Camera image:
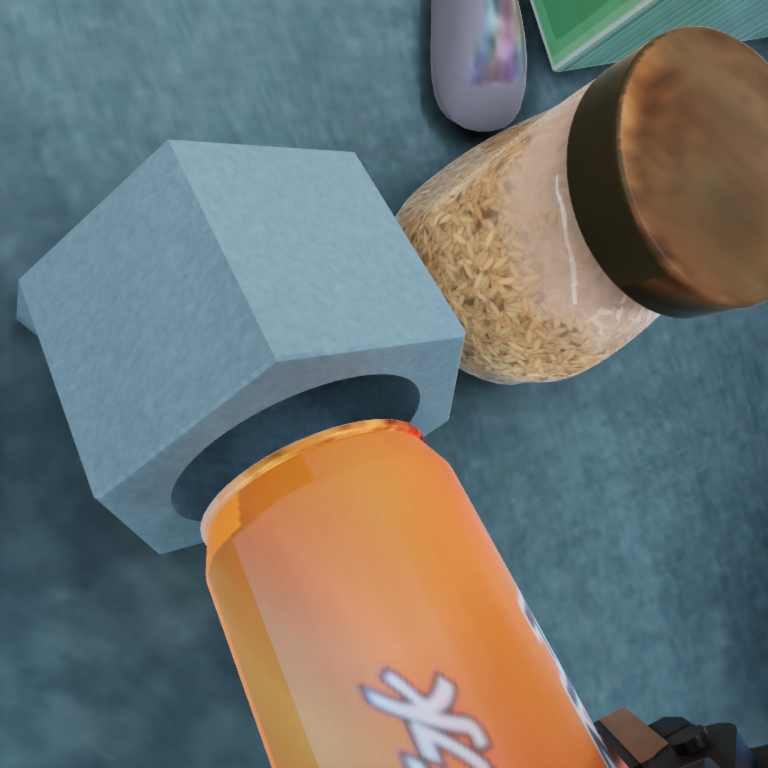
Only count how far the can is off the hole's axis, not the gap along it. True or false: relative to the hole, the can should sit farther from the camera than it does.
False

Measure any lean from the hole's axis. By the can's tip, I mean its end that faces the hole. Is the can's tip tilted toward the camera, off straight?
No.

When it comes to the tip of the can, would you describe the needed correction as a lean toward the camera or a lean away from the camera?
Toward

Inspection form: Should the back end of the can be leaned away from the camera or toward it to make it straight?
The back end should be leaned 4° away from the camera.
